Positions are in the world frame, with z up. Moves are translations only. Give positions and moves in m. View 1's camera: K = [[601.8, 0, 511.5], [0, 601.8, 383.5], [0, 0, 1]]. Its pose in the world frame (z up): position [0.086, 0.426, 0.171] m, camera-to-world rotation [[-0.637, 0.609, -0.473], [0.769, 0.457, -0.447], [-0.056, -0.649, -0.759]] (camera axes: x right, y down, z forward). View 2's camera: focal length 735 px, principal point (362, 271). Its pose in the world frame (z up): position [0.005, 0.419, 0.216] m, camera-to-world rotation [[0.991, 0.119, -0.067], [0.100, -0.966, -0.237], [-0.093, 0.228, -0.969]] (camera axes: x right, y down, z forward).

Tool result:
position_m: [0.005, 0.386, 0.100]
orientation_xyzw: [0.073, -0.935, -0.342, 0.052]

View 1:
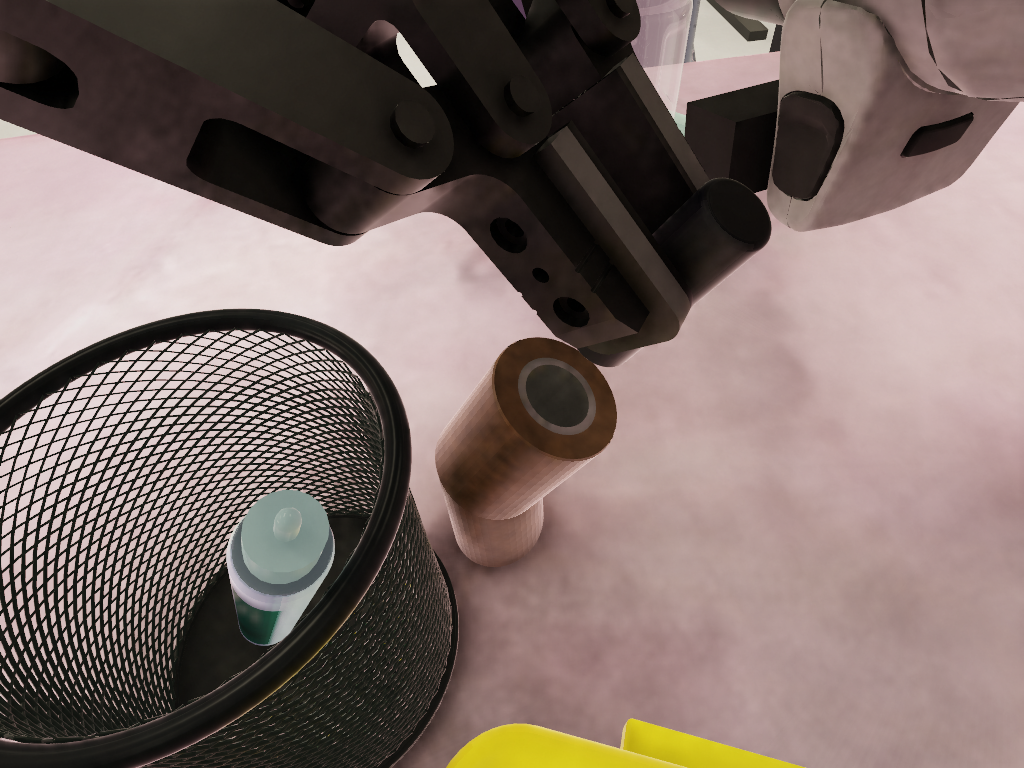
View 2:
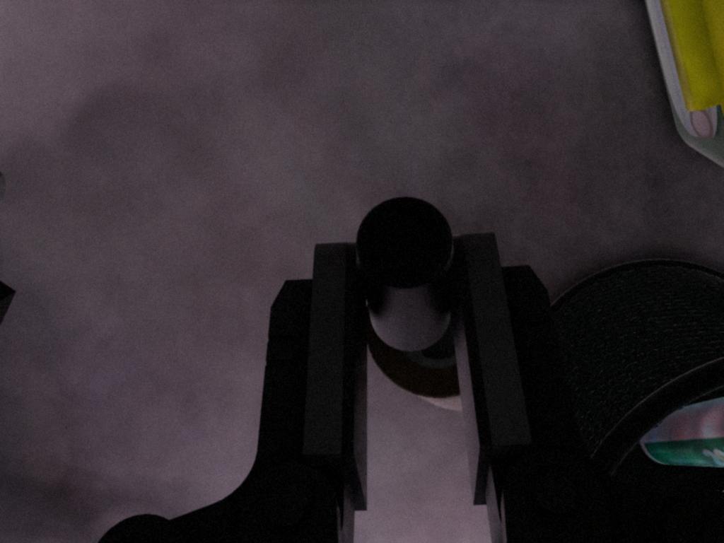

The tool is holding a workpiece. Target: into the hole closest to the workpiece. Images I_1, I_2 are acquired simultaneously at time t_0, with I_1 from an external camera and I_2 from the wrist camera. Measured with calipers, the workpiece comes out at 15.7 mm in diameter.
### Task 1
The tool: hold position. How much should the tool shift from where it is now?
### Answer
[0.000, 0.000, 0.000]

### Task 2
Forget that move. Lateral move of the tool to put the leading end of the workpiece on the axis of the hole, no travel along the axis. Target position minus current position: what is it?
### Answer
[0.002, 0.002, -0.001]
